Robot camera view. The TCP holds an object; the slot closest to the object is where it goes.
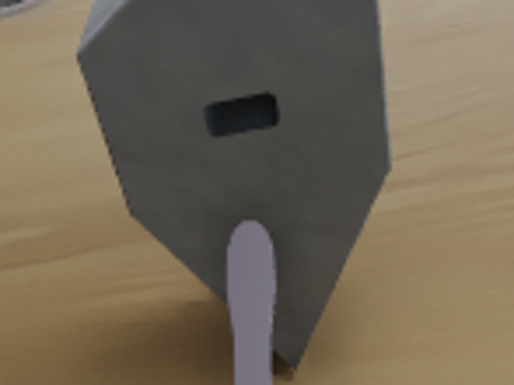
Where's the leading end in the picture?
(249, 222)
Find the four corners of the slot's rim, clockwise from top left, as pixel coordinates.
(201, 105), (274, 90), (280, 125), (209, 138)
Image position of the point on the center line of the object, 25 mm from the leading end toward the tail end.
(251, 337)
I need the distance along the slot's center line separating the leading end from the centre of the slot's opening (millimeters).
19 mm
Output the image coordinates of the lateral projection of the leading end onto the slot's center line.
(238, 170)
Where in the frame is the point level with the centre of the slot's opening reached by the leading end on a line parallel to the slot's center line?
(251, 165)
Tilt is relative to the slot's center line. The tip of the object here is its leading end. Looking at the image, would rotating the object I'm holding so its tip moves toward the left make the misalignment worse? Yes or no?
Yes
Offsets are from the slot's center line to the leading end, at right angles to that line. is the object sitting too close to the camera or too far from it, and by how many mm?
too far from the camera, 9 mm
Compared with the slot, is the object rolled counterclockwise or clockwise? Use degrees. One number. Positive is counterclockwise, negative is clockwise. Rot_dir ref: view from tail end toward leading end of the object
-9.0
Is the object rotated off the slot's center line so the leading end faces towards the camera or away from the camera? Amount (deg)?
Towards, 11.3°
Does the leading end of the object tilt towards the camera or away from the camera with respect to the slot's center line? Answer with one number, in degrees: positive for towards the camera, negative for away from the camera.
+11.3
